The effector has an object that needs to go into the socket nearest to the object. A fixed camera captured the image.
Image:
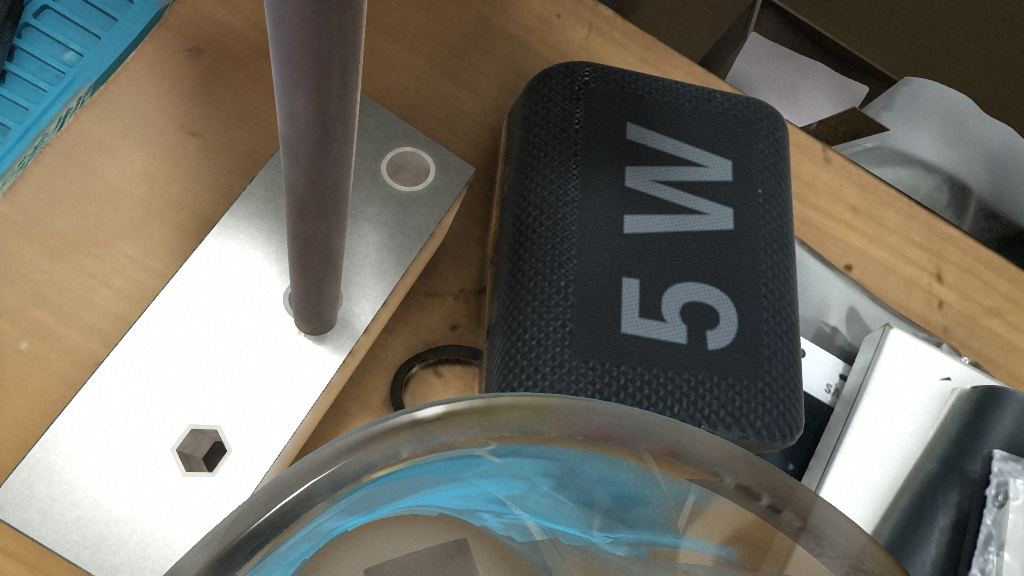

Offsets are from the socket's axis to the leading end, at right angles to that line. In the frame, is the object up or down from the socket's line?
It's down from the line in the frame.
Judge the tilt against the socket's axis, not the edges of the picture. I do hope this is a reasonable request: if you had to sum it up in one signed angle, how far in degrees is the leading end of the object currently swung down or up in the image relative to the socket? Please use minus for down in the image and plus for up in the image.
-3°
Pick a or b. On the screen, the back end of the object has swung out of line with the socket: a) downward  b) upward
b
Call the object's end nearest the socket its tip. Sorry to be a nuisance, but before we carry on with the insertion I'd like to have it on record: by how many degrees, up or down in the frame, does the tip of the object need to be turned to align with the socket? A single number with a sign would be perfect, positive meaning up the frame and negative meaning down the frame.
+3°
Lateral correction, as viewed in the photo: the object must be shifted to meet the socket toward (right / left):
Left
